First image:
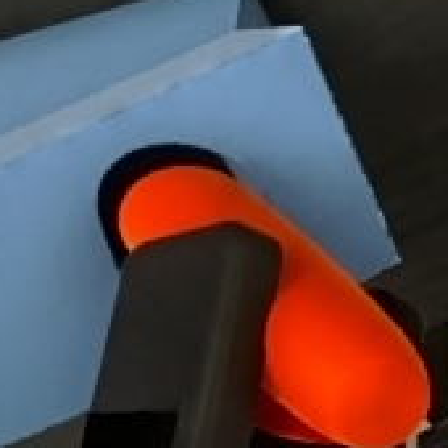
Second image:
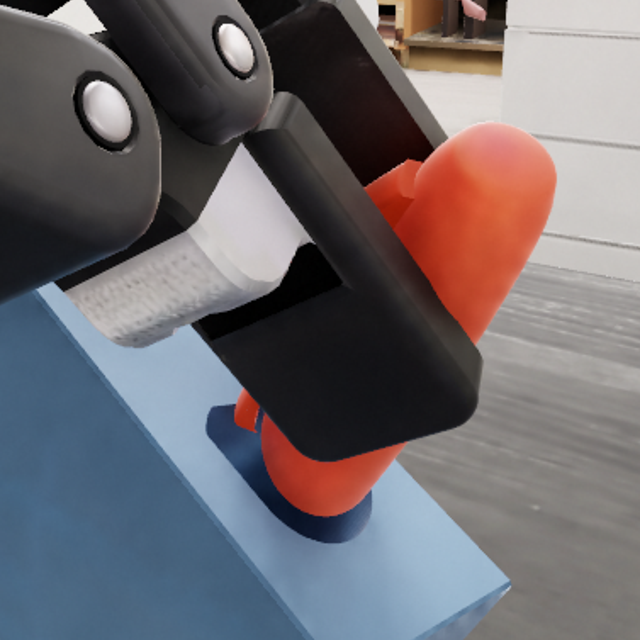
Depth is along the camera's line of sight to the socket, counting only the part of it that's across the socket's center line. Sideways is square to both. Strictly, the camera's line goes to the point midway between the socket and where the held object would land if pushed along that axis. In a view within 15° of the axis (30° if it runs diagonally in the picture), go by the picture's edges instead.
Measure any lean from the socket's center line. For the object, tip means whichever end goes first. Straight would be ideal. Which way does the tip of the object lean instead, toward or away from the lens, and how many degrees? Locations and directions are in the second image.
Away from the lens, 19°
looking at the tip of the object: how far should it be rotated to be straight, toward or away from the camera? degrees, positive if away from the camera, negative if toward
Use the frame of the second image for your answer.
-19°
